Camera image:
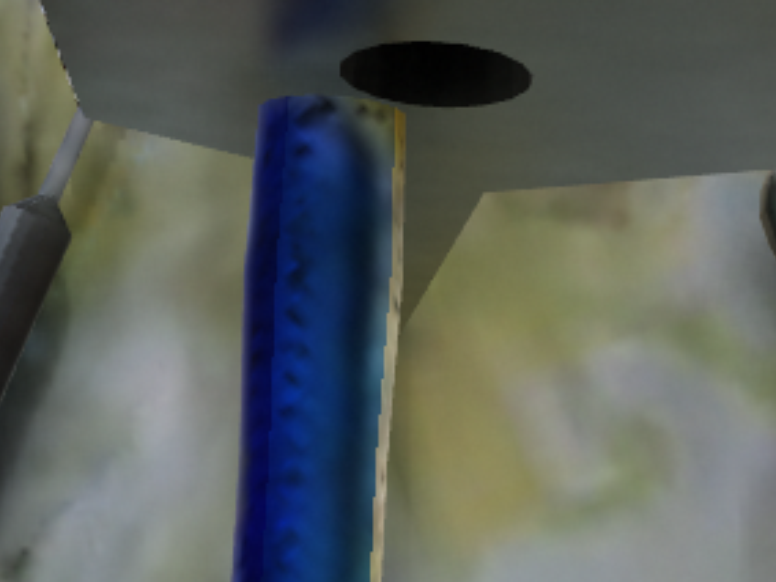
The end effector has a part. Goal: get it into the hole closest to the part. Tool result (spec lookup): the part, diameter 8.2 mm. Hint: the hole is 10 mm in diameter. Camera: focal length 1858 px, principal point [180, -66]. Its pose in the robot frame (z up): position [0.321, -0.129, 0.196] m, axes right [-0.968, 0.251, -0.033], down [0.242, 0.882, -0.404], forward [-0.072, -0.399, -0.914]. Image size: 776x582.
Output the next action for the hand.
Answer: Tilt the part's rear end 5° closer to the camera, pivoting on its leading end. Shift the part 5.3 mm right and 3.4 mm closer to the camera. Then push it straight in.
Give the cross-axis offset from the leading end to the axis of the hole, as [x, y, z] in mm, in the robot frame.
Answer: [-4.8, 1.8, 3.6]
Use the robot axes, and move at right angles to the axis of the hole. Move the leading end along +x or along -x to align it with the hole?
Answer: -x
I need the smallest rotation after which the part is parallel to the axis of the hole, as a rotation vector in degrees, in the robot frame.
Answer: [4, -2, -1]
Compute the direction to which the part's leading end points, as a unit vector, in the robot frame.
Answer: [-0.33, -0.94, 0.08]
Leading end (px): [331, 113]
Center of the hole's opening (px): [435, 75]
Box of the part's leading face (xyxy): [258, 94, 405, 131]
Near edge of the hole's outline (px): [439, 41]
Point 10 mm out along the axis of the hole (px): [425, 263]
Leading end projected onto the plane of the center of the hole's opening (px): [333, 90]
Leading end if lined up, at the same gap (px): [433, 100]
